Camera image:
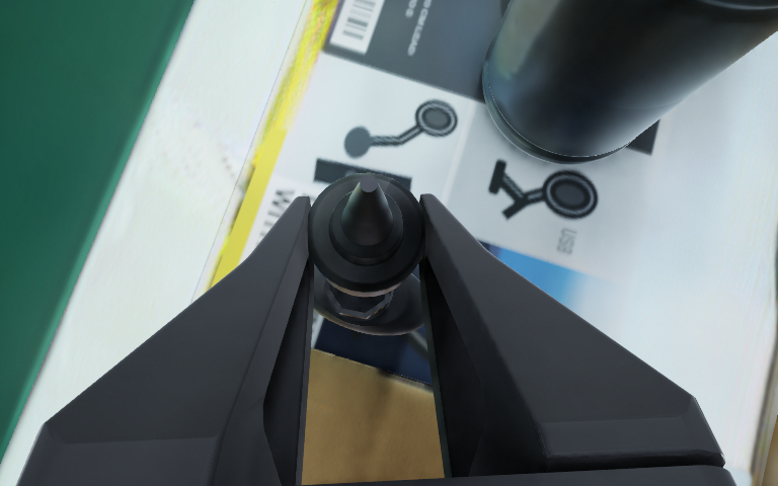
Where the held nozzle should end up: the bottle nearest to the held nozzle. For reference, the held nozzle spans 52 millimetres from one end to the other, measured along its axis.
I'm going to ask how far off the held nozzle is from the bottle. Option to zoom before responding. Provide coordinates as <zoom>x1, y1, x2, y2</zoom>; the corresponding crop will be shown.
<zoom>290, 130, 490, 330</zoom>
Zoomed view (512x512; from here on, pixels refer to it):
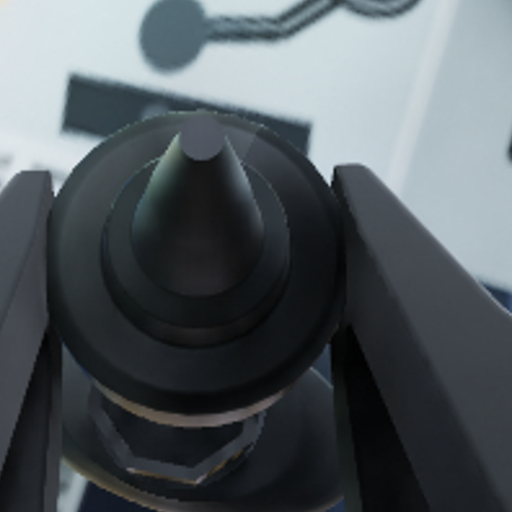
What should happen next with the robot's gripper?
Shift the held nozzle 2.2 mm left and 6.5 mm down in the image. Then guide it straight on.
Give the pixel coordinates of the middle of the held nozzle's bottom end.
(195, 288)
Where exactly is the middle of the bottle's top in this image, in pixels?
(177, 390)
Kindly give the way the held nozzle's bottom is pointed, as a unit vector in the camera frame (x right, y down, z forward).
[-0.05, 0.16, 0.99]
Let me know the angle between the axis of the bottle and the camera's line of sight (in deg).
6°
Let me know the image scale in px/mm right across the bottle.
8.7
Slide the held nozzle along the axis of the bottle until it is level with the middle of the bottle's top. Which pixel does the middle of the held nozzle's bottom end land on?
(196, 333)
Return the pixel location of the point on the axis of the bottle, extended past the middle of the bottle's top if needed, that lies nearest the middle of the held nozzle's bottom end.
(171, 357)
